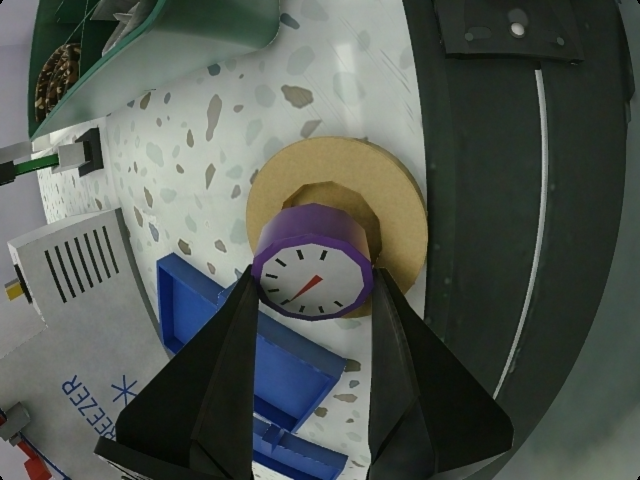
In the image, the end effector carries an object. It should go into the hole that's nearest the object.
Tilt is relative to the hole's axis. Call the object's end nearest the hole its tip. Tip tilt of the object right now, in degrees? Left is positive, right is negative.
+19.5°
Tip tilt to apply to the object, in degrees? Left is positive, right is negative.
-19.5°
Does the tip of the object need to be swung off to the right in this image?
Yes.
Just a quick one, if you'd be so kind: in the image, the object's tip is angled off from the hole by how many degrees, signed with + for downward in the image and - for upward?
-16.1°
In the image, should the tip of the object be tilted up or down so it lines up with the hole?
down
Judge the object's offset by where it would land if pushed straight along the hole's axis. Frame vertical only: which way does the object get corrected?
Toward the top
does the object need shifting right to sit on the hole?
yes
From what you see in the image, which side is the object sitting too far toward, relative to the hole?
The left
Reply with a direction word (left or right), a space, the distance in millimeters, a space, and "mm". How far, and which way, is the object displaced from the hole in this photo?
left 1 mm
